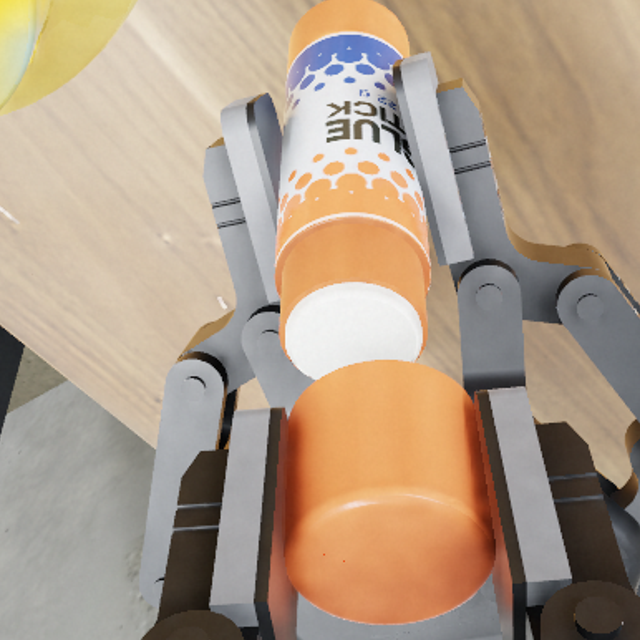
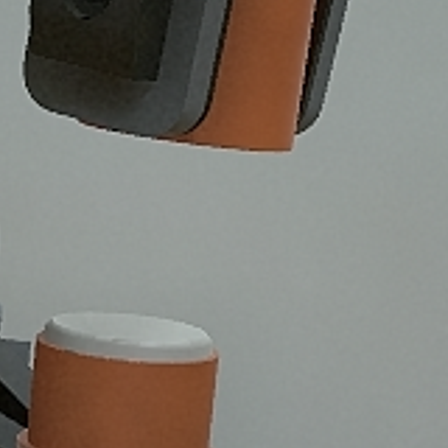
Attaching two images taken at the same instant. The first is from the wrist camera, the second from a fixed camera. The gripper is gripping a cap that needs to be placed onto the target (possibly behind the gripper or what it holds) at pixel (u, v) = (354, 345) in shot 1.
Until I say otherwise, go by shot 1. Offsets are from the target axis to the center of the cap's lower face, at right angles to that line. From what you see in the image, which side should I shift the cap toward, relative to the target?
The left
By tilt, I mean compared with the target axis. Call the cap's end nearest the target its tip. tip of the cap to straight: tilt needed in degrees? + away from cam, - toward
-3°
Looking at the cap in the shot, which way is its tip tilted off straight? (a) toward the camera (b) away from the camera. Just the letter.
b
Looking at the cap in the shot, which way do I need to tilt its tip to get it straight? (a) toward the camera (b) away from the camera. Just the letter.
a
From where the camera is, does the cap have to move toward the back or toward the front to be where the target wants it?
back
